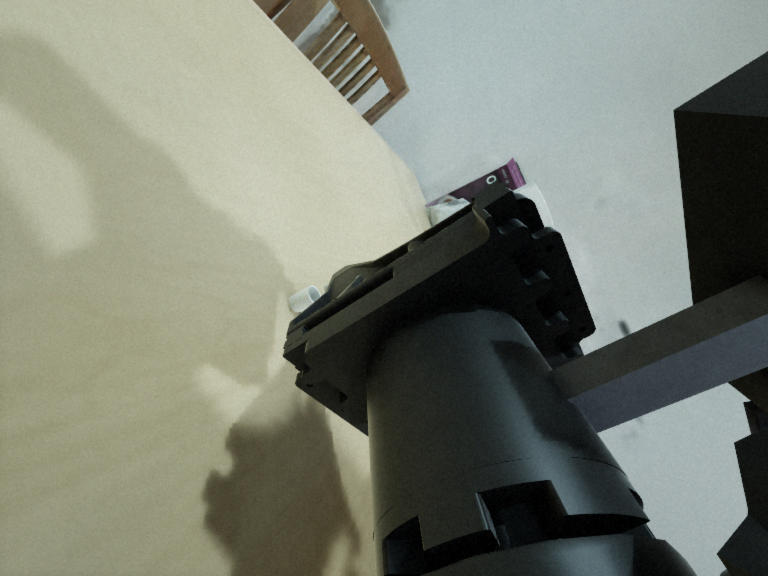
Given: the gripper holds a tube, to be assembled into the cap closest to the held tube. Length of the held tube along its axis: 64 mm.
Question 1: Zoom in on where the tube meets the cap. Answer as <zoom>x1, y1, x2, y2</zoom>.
<zoom>270, 240, 370, 340</zoom>
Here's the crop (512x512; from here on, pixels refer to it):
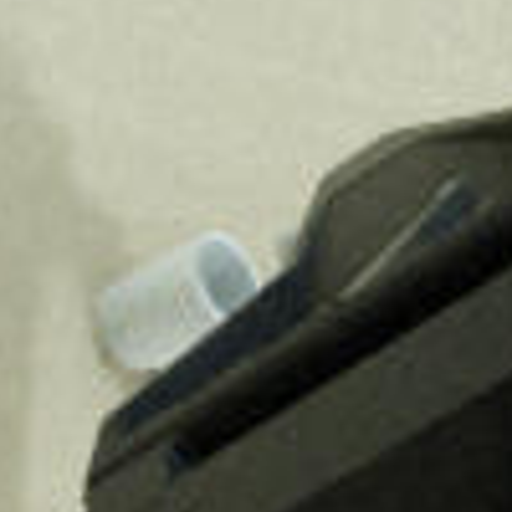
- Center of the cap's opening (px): [228, 281]
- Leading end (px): [292, 253]
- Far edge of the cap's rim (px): [251, 271]
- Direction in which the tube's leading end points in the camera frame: [-0.82, 0.20, 0.54]
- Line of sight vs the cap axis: 57.0 degrees
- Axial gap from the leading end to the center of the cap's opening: 15.5 mm
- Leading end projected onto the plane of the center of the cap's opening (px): [203, 293]
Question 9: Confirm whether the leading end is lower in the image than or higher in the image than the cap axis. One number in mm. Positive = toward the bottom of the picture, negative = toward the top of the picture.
0.1
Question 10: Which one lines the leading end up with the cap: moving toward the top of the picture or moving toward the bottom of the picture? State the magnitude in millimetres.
Up, 0.1 mm
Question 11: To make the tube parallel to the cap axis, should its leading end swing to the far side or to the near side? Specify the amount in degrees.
Near side, 12.8 degrees
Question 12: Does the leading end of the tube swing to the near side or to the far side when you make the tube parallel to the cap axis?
Near side
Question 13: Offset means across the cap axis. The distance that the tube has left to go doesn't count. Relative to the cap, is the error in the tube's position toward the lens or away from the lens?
Toward the lens
